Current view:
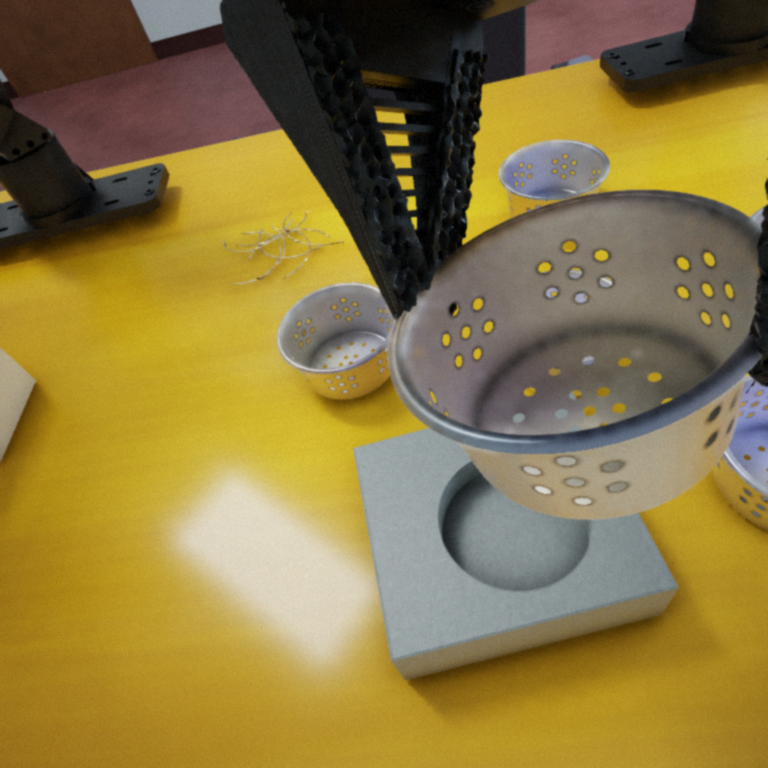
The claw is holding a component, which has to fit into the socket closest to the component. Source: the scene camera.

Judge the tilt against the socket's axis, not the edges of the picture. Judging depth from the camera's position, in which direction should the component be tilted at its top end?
Toward the camera's position
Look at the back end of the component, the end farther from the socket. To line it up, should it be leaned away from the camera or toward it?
Toward it
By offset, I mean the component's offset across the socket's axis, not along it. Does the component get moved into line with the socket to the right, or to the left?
left
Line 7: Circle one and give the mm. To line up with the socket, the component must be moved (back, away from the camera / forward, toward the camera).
Back, away from the camera, 22 mm
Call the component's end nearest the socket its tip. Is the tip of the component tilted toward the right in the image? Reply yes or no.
yes
